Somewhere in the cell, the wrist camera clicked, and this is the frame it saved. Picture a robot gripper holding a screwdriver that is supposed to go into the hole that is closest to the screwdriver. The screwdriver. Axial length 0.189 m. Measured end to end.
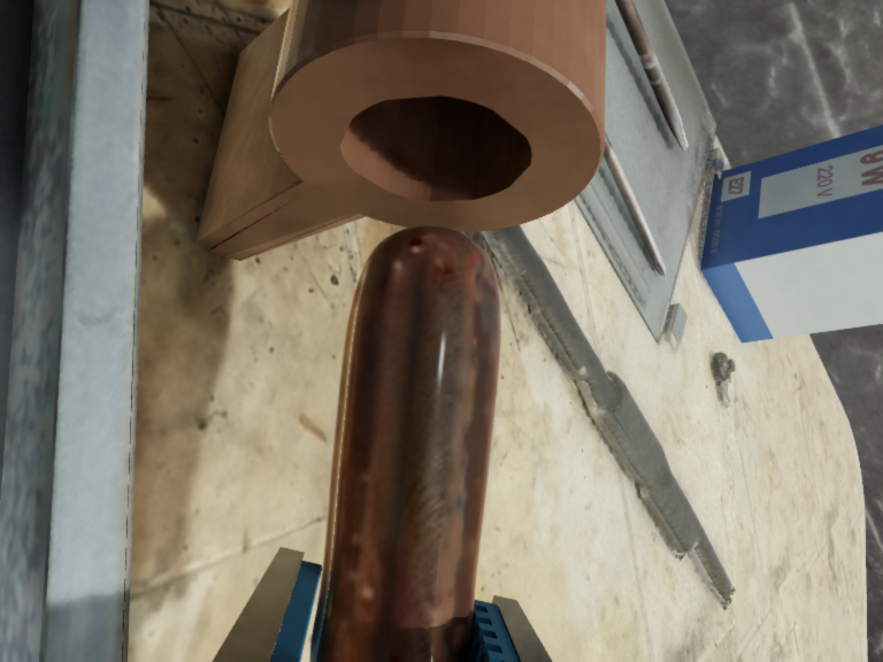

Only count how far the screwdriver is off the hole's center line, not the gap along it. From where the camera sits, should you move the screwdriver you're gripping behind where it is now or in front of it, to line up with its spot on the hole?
In front
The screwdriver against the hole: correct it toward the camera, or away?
toward the camera
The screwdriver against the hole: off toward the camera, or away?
away
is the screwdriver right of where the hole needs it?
yes
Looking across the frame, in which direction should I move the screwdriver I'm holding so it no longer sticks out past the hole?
To the left.
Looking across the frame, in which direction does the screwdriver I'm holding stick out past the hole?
To the right.
